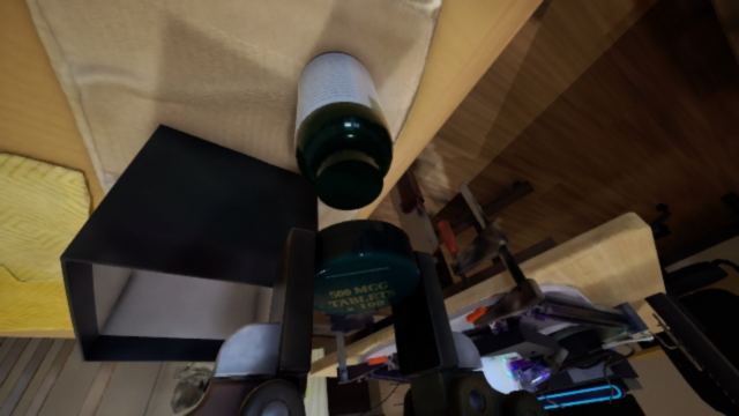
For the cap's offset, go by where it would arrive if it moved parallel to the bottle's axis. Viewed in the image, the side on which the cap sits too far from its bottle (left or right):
Left
